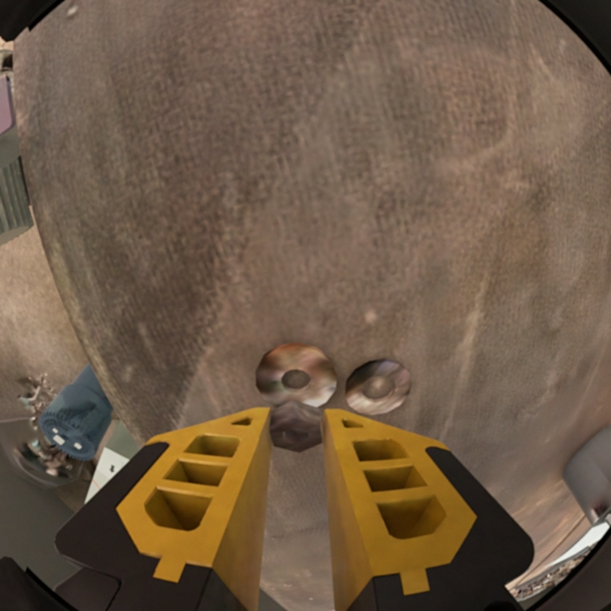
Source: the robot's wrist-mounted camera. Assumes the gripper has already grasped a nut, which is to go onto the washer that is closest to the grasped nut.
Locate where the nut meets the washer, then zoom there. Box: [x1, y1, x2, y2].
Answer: [210, 300, 360, 450]
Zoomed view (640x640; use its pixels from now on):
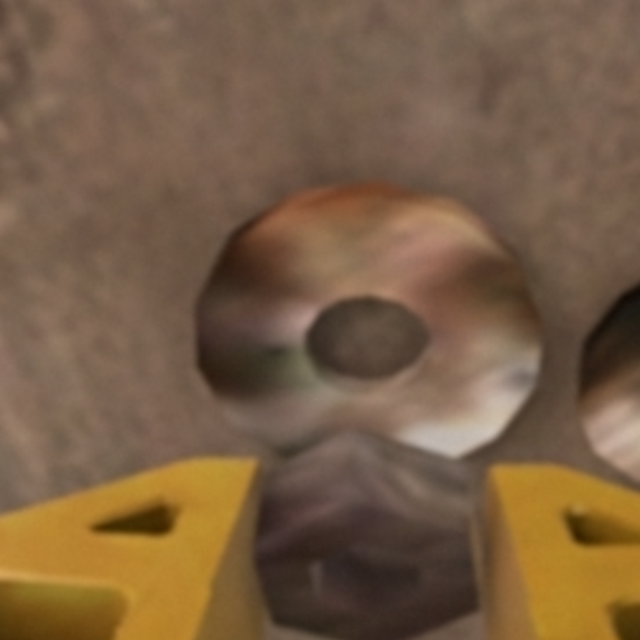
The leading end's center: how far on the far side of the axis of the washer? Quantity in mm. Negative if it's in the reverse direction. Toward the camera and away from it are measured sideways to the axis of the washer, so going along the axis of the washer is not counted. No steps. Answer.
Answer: +0.4
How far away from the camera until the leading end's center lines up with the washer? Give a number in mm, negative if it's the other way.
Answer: -0.4
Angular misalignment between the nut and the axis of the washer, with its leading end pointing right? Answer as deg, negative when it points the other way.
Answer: +1.2
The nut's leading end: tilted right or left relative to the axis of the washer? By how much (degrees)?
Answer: 1.2° right
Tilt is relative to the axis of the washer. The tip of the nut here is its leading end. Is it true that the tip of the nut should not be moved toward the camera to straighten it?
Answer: Yes
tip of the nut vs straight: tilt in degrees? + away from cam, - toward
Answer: -4.9°
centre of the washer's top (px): [367, 347]
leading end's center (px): [369, 509]
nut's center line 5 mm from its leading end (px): [368, 561]
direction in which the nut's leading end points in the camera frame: [0.00, -0.47, 0.88]
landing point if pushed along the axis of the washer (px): [368, 351]
